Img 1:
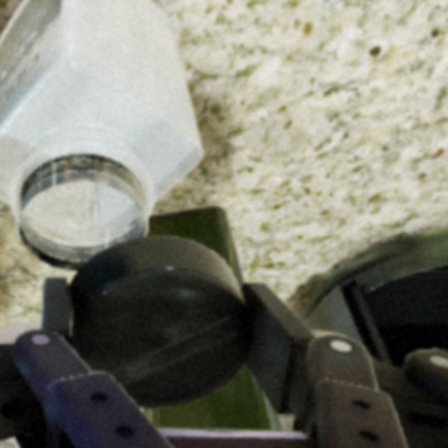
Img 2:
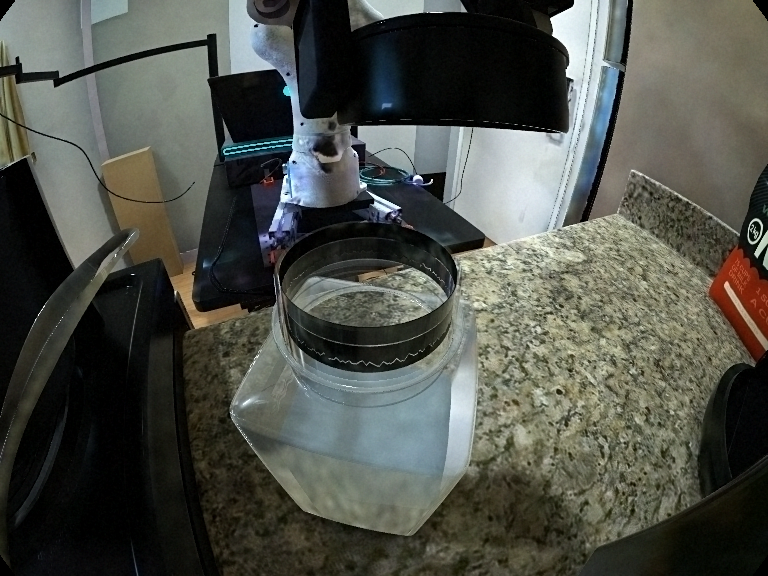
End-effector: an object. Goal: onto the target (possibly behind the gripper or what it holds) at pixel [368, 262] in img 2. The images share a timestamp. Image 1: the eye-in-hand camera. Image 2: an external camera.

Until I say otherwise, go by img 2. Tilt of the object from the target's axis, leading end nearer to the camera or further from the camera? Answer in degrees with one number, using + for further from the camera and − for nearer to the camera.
-11

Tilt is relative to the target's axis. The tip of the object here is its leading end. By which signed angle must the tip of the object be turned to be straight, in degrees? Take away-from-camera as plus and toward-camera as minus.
+11°
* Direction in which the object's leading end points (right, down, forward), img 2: [0.03, 0.89, 0.46]

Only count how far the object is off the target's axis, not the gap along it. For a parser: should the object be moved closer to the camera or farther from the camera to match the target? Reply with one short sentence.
It should be moved closer to the camera.

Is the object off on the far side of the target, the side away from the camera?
Yes
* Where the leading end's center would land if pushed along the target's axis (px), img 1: (142, 229)
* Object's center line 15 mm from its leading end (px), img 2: (452, 65)
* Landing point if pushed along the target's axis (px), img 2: (437, 245)
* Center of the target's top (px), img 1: (81, 230)
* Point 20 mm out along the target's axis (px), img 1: (81, 271)
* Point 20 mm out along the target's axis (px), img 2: (368, 189)
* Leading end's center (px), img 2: (453, 124)
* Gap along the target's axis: 34.5 mm
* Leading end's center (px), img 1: (149, 305)

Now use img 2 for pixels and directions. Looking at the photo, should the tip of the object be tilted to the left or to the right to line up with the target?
To the left.

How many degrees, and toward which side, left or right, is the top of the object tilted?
5 degrees, left

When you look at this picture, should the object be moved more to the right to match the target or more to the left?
left

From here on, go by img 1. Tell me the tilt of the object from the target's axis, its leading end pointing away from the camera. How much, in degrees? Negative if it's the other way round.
11

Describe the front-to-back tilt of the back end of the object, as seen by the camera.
Leaning toward the camera
